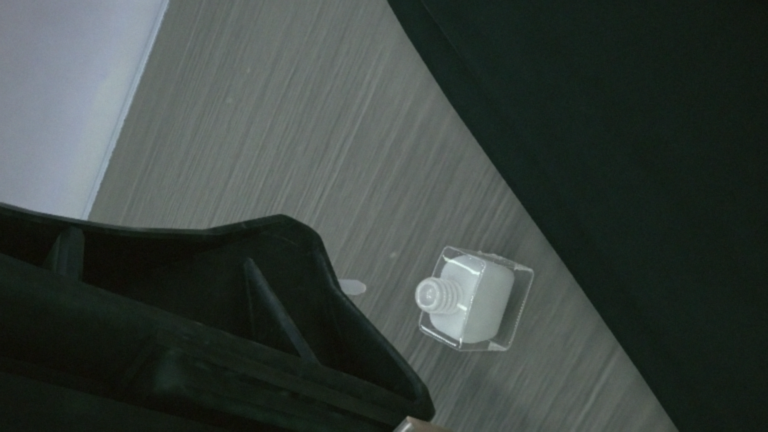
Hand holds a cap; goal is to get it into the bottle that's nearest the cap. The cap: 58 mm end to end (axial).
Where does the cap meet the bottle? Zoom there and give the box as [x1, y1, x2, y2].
[300, 210, 500, 410]
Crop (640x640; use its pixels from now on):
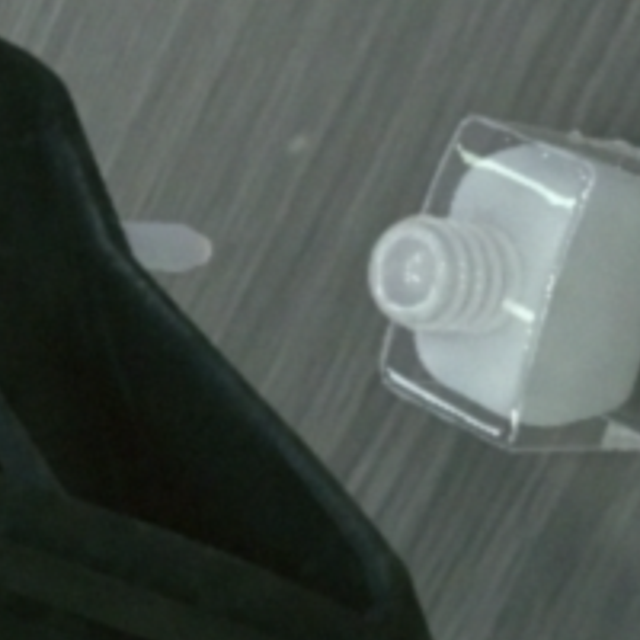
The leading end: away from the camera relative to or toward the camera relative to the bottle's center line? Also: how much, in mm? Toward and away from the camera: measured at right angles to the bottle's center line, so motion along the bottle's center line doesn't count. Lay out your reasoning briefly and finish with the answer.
Leading end at (202, 250), bottle at (404, 271)
Gap along the axis ≈ 32.6 mm
Pushed straight in, it lands at (428, 271)
Its miss has a component of 23.3 px toward the camera
Scale that way ≈ 7.56 px/mm
Offset = 23.3 / 7.56 = 3.1 mm
Answer: toward, 3.1 mm
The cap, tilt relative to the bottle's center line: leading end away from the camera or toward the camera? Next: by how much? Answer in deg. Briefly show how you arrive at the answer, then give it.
Leading end at (202, 250)
10 mm back along its center line: (128, 243)
If it were straight, that would be at (123, 242)
The difference has a component of 4.7 px toward the camera
At about 7.74 px/mm, that's 4.7 / 7.74 = 0.6 mm
Its rear end leans asin(0.6 / 10) = 3° that way, so its leading end points away from the camera
Answer: away, 3 degrees
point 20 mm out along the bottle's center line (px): (271, 258)
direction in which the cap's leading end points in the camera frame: [0.64, 0.14, 0.76]
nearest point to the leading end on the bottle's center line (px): (178, 249)
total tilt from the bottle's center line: 3 degrees
